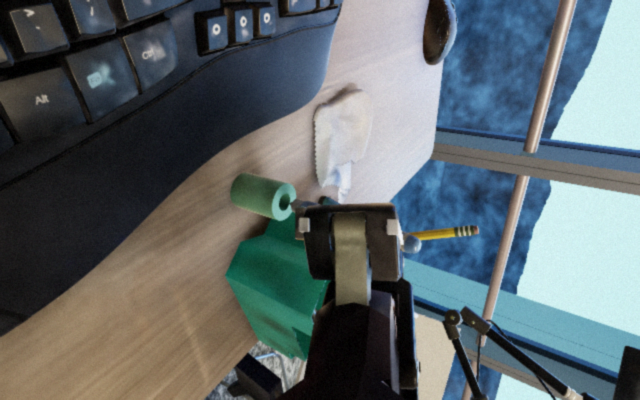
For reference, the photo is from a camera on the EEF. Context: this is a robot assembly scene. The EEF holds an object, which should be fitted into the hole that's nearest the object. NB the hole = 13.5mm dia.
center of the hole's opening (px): (284, 202)
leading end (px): (290, 203)
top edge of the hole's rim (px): (287, 193)
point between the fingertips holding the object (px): (379, 230)
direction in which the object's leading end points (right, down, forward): [-0.72, -0.22, 0.66]
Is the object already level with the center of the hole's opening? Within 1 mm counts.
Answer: no
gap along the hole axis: 6.5 mm
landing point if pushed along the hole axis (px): (283, 201)
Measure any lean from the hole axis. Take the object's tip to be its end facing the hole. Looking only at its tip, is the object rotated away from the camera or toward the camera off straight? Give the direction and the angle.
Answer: Away from the camera, 11°
